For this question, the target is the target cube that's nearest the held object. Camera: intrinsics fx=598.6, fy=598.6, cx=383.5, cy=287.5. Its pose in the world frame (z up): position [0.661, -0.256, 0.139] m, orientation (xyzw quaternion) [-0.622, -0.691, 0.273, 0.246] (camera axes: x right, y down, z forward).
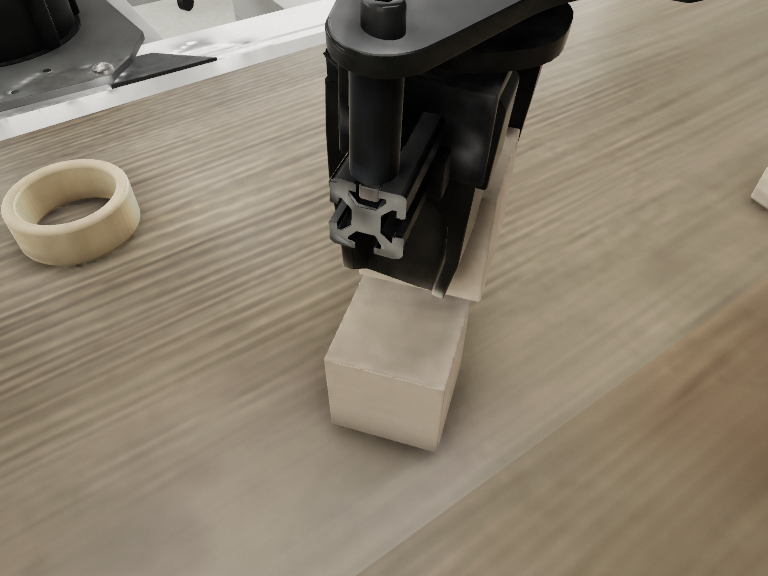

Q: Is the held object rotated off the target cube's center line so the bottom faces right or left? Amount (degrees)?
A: 0°
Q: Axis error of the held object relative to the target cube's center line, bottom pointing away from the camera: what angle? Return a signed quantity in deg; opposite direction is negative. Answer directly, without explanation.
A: 0
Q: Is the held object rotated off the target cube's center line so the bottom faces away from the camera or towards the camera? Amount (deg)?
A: 0°
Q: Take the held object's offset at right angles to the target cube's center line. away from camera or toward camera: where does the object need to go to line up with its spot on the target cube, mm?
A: toward camera, 15.9 mm
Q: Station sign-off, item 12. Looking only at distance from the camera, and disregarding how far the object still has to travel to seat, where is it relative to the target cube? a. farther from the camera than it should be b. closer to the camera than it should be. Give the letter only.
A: a
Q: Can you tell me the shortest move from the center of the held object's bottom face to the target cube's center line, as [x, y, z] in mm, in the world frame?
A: [16.1, -6.5, 0.0]
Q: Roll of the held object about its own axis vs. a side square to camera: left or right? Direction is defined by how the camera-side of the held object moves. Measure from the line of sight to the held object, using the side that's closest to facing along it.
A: Left
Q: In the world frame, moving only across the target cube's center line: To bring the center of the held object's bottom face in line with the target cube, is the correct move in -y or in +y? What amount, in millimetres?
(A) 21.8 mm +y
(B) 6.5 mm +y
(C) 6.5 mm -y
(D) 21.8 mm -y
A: C
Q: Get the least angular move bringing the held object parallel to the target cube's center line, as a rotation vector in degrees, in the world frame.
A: [0, 0, 0]
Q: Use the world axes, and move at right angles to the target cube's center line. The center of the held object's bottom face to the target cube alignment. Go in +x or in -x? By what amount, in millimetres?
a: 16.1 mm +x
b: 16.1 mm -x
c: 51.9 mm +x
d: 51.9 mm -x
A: a
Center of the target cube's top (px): (400, 327)
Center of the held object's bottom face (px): (434, 248)
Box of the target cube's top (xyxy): [322, 273, 471, 391]
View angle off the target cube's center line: 39°
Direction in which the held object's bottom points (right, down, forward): [0.00, 0.69, 0.72]
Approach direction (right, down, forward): [0.00, 0.68, 0.73]
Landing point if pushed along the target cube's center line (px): (431, 281)
